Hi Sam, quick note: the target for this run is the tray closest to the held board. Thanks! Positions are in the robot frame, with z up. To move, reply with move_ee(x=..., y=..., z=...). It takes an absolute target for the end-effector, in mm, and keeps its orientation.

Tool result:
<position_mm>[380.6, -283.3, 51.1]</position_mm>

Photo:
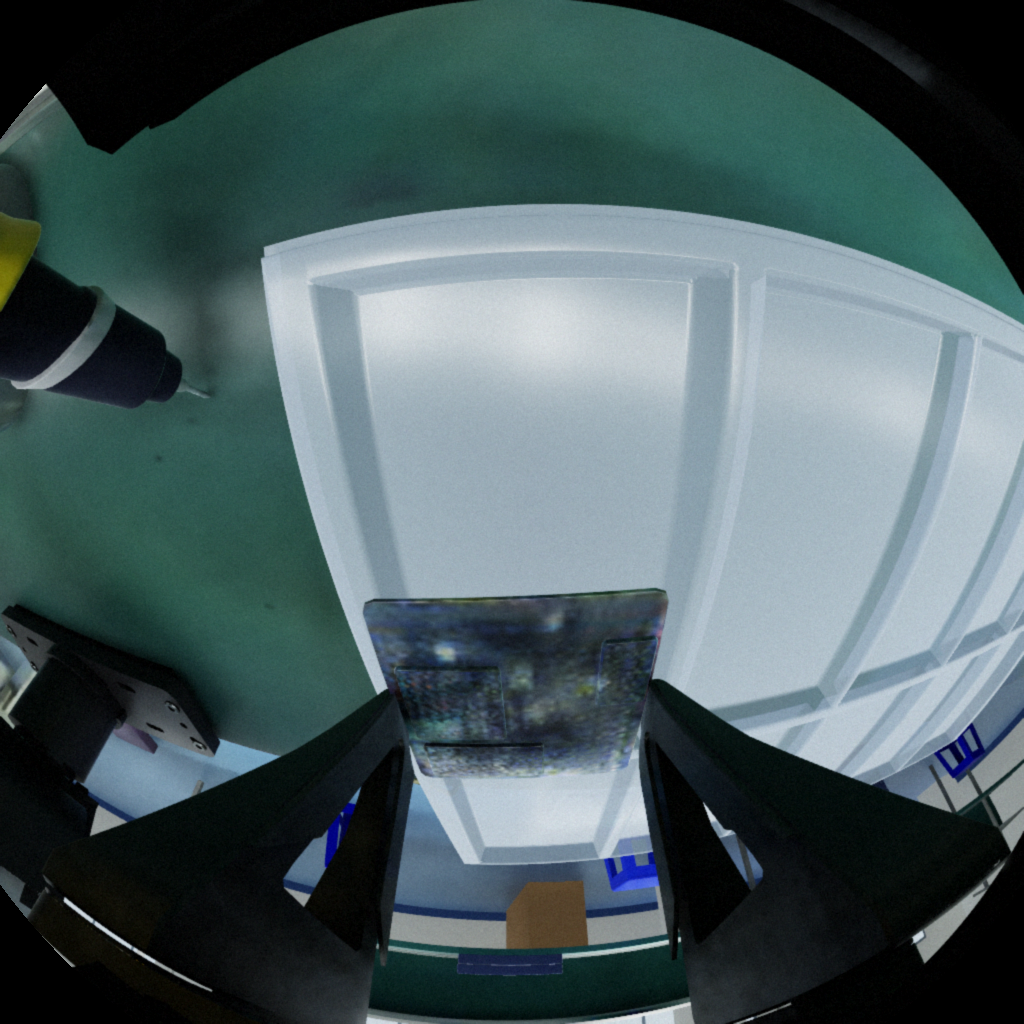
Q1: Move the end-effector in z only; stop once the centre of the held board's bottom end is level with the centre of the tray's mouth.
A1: move_ee(x=380.6, y=-283.3, z=21.5)

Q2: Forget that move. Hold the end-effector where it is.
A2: move_ee(x=380.6, y=-283.3, z=51.1)
